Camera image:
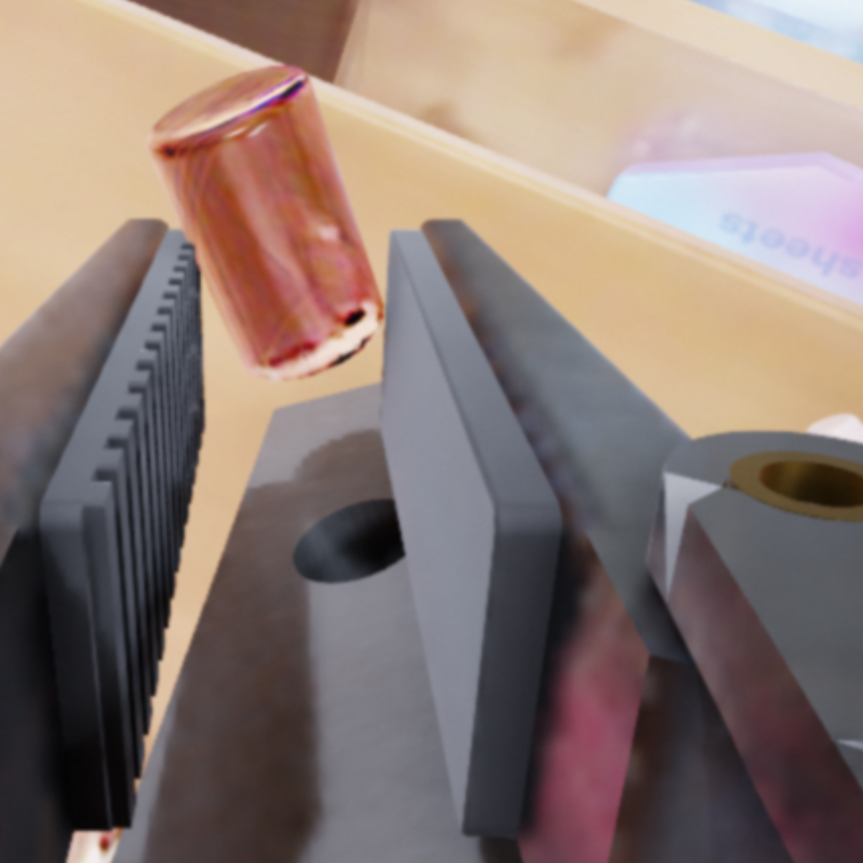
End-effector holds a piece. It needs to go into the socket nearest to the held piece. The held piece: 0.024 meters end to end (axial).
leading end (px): (313, 338)
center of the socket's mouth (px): (358, 539)
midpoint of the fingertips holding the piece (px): (293, 336)
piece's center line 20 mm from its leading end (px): (242, 151)
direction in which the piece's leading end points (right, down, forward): [0.35, 0.71, 0.61]
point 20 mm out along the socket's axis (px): (301, 388)
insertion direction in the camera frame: [0.35, 0.79, 0.50]
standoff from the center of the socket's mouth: 26.0 mm
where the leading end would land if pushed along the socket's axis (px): (388, 545)
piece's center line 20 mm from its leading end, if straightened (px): (243, 142)

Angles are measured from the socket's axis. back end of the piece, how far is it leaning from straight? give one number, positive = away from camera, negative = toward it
-8°

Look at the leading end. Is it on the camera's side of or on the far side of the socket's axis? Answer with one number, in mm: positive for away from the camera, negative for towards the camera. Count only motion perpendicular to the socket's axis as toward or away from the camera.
-3.5
